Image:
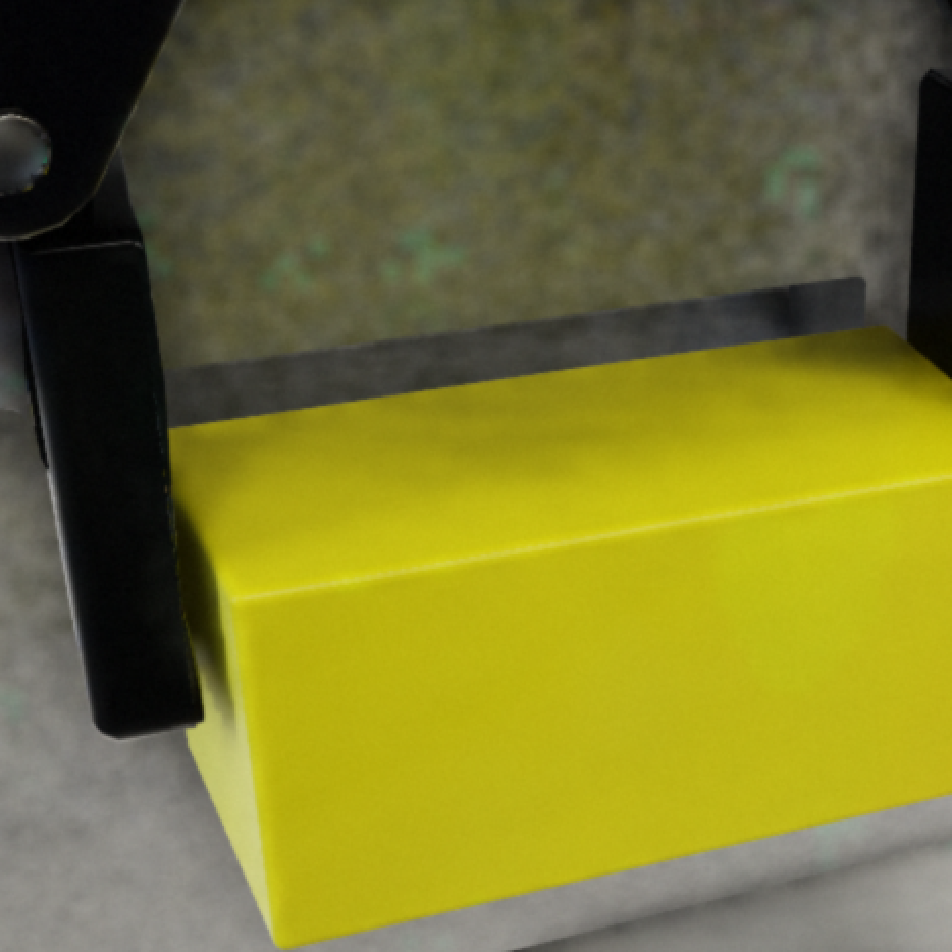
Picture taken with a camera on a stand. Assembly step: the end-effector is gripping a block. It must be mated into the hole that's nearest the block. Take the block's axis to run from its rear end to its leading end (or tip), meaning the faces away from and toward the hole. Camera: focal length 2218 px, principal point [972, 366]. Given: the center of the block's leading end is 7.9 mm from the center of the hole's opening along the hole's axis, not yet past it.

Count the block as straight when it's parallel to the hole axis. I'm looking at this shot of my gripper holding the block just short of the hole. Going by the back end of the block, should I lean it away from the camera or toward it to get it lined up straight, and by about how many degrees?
Away from the camera, 4°
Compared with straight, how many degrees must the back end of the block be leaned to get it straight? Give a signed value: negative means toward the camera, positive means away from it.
+4°
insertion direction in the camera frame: [-0.43, -0.45, 0.78]
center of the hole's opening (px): [527, 478]
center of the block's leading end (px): [551, 526]
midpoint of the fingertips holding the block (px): [595, 656]
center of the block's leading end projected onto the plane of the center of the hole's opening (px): [524, 479]
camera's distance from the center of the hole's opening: 19.4 cm
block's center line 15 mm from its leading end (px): [603, 613]
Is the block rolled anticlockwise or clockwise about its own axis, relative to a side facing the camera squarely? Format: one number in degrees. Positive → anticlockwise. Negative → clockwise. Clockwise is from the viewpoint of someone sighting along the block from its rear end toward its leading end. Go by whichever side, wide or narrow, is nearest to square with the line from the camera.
-25
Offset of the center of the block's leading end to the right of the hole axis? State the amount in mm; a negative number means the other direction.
-0.3
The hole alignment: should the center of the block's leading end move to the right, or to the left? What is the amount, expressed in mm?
0.3 mm right
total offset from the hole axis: 0.3 mm
